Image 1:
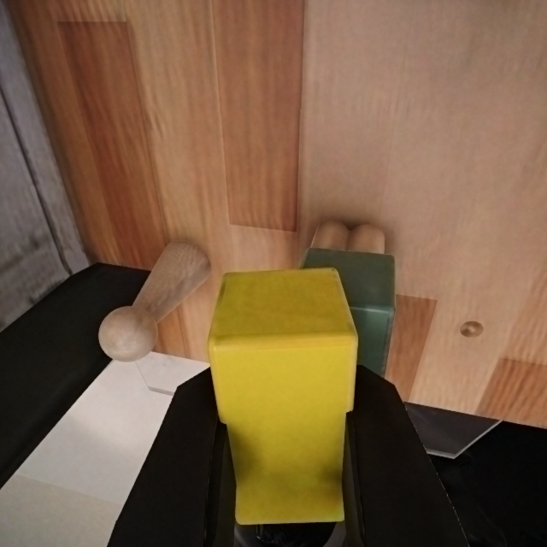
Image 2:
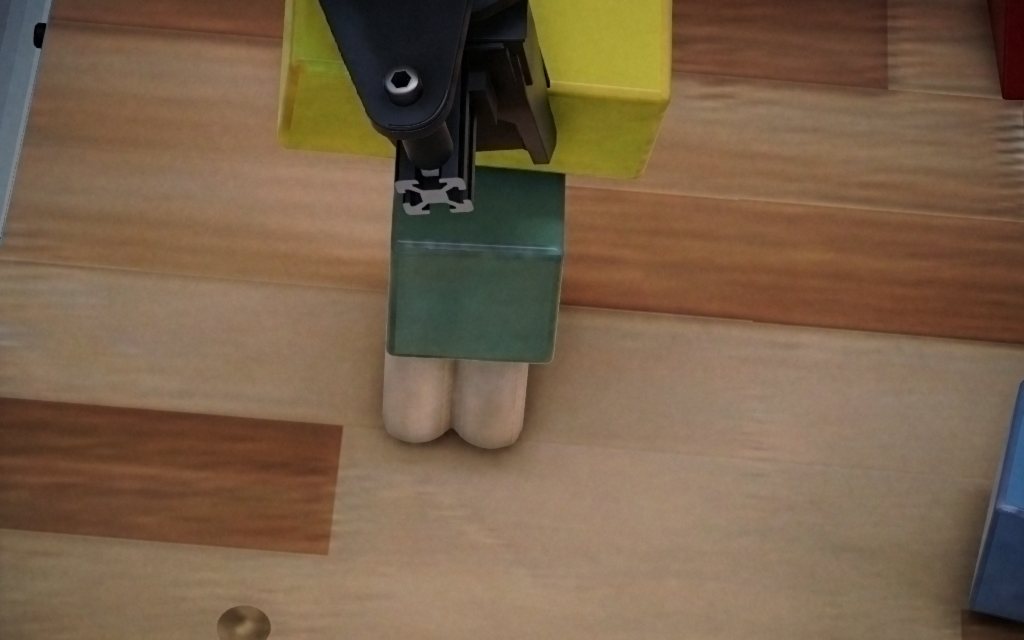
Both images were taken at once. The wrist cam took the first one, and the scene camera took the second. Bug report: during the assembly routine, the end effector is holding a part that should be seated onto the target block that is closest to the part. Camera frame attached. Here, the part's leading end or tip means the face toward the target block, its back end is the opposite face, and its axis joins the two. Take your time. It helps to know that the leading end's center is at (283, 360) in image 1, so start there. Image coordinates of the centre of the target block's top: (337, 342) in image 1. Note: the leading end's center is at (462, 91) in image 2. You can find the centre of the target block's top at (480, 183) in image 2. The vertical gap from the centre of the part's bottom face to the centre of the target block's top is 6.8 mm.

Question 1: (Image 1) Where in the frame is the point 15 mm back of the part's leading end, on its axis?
(285, 401)

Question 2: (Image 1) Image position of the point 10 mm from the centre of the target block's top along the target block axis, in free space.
(332, 368)

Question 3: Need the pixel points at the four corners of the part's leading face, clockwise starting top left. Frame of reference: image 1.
(221, 270), (337, 264), (332, 431), (242, 434)

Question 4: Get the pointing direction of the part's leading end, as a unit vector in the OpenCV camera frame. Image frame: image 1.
[0.00, -0.48, 0.88]

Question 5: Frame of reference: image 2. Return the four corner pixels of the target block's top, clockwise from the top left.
(397, 113), (568, 123), (565, 255), (388, 245)

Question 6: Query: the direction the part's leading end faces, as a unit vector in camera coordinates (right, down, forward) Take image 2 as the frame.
[-0.13, 0.42, 0.90]

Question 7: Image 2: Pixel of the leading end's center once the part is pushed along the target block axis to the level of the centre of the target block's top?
(461, 119)

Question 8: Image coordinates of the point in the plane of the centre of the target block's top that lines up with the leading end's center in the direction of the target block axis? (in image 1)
(289, 344)

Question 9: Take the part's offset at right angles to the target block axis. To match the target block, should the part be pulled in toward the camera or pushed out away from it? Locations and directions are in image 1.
Pulled in

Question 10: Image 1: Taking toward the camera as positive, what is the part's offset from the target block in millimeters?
-5.8 mm

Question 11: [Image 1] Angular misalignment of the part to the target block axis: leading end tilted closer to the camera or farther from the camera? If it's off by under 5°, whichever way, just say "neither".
farther

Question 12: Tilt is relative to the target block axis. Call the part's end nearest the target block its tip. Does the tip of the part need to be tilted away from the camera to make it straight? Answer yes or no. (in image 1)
no

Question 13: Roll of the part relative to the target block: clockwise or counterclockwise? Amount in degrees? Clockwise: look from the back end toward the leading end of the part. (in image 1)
1° counterclockwise

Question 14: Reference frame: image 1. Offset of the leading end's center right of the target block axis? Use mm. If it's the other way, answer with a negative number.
-13.5

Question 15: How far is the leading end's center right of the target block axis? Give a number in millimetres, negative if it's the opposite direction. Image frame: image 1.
-13.5
